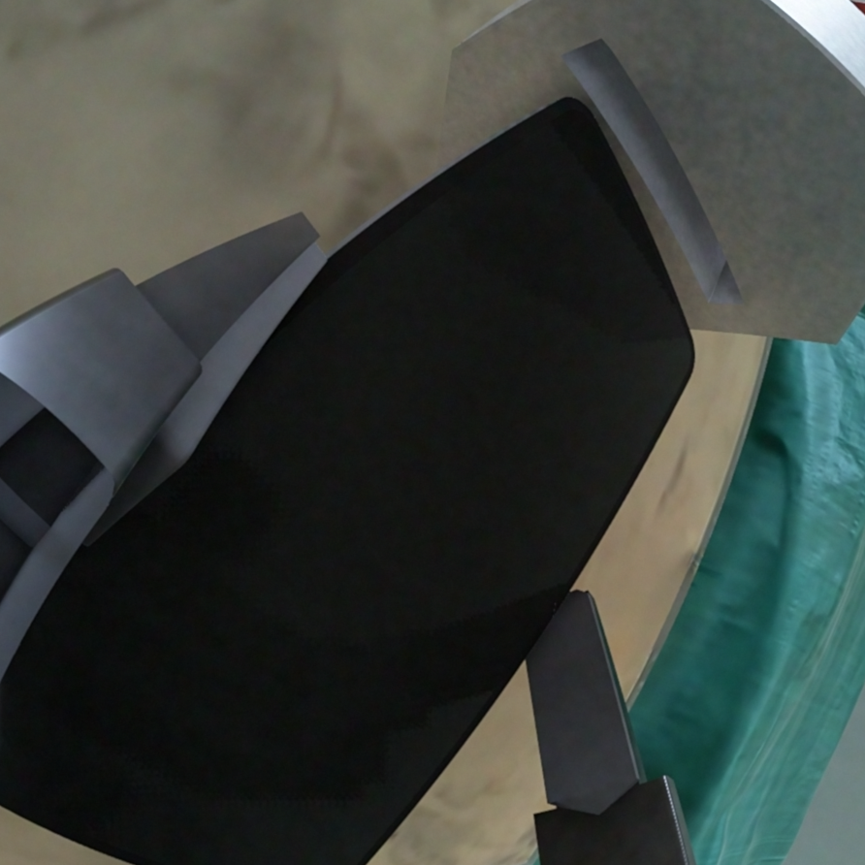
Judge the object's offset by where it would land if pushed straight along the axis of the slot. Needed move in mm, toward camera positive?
12.2 mm
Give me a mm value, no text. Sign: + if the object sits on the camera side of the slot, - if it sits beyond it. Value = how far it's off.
-12.2
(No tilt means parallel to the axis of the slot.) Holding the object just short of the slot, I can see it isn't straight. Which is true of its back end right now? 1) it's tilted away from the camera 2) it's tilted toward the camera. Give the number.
2
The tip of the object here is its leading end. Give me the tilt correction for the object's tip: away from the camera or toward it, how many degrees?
Toward the camera, 13°
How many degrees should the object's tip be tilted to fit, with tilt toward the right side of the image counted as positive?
-5°
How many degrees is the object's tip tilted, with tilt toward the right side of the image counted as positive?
5°
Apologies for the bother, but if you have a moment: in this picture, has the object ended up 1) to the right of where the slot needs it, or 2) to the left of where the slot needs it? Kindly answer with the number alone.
2
